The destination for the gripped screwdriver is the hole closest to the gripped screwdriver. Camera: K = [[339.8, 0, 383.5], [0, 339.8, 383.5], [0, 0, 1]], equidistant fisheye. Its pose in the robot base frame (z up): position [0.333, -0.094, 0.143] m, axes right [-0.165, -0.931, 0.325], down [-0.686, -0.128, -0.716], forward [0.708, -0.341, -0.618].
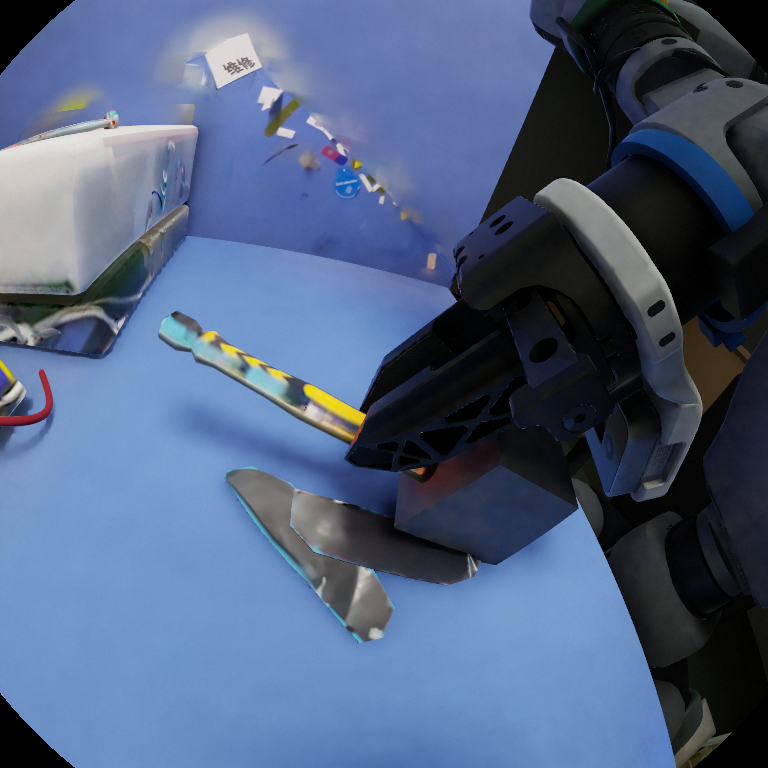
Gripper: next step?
Swing the gripped screwdriver's rear end 2° toward the viewer, pivoting on its leading end. Move the gripped screwdriver 2.0 mm toward the top of the picture and 1.9 mm toward the viewer. Then guide it straight in.

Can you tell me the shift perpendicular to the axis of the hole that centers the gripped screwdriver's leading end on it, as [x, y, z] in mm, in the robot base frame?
[-0.2, -0.7, 2.7]

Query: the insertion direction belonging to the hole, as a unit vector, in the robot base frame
[-0.26, -0.93, -0.26]

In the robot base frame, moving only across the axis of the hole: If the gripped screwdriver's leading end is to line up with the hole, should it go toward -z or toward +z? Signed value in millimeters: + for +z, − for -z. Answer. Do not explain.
2.7

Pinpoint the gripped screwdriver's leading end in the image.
(421, 461)

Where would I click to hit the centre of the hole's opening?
(427, 459)

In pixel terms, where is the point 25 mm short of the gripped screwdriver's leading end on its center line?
(370, 436)

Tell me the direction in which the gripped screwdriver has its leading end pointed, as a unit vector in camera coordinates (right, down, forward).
[0.84, 0.48, 0.26]

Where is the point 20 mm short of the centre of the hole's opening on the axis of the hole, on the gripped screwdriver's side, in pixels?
(388, 439)

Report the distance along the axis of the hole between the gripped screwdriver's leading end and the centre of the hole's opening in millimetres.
1.2 mm

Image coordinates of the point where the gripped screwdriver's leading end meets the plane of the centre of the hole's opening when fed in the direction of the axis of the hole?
(423, 462)
